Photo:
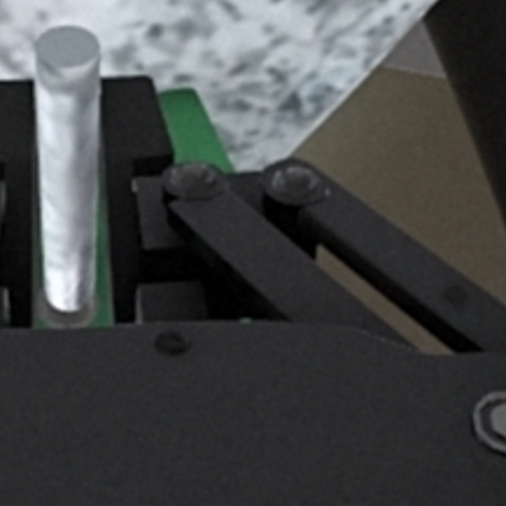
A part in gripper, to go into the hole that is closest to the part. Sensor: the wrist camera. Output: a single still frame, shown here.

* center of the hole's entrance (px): (67, 303)
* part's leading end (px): (69, 290)
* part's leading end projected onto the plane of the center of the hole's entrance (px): (70, 313)
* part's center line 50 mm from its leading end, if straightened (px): (67, 97)

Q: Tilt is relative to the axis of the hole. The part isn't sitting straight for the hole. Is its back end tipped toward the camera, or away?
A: Away

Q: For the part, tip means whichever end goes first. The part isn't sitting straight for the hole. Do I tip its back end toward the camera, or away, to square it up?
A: Toward

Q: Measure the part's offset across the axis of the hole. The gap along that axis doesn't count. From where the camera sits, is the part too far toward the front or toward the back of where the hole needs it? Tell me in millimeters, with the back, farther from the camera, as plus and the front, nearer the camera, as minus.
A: -2.1 mm
